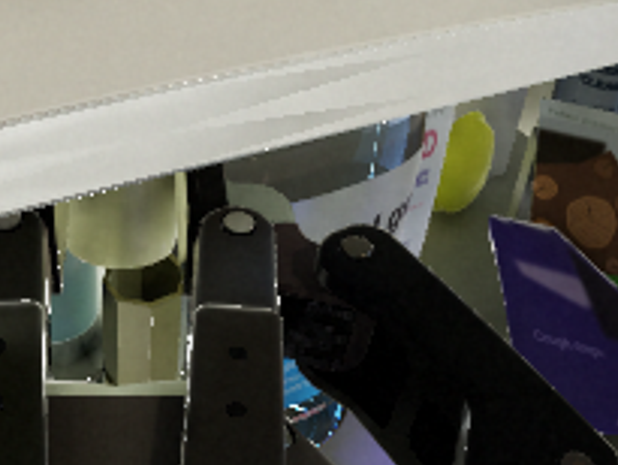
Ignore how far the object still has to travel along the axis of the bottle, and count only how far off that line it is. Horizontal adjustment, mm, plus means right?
6 mm
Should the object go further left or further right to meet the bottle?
right
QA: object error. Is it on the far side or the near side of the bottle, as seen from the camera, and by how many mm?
Near side, 2 mm
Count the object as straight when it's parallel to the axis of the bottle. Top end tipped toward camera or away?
away
